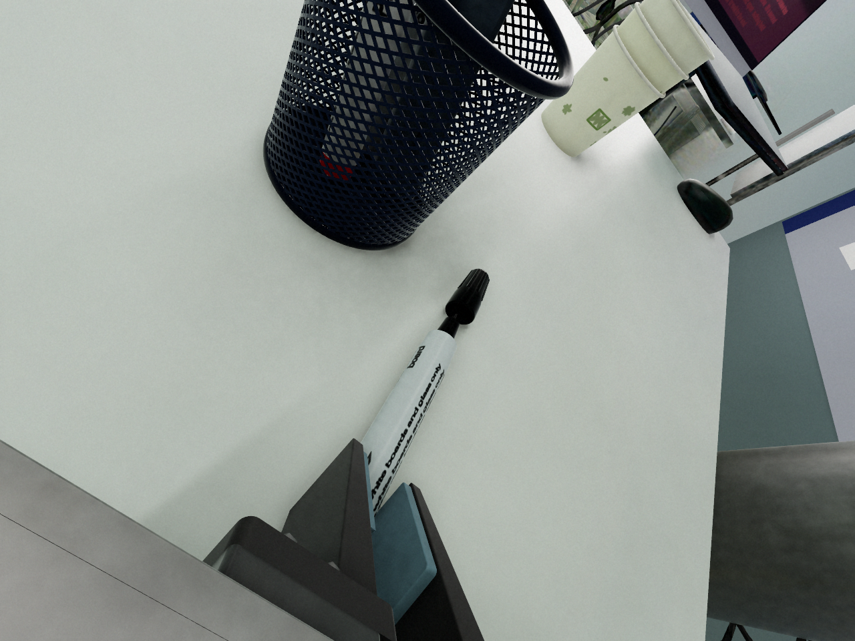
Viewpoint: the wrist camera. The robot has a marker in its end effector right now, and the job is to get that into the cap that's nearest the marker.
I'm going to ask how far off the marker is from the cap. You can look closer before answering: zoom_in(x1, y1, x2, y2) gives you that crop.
zoom_in(420, 270, 520, 370)
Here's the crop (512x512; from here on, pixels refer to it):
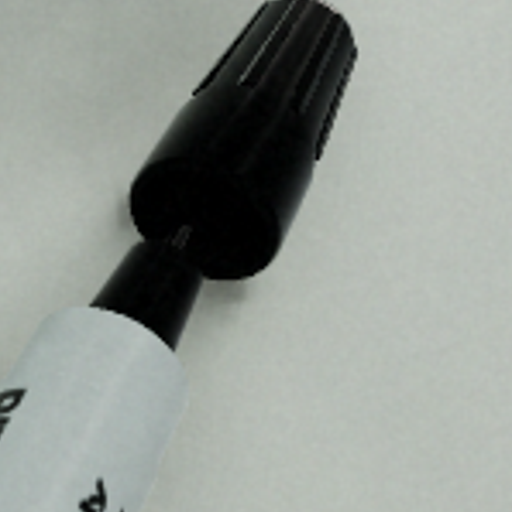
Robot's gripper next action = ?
It's lined up and straight, so slide it straight in.
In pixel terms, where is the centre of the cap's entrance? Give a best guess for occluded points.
(202, 223)
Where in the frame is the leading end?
(185, 231)
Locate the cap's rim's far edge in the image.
(180, 262)
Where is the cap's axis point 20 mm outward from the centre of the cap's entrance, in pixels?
(124, 363)
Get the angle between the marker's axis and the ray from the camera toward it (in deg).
46
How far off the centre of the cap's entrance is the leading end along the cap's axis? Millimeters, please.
0.9 mm
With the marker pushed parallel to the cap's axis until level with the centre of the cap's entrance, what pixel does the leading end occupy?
(188, 225)
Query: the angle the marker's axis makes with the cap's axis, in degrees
2
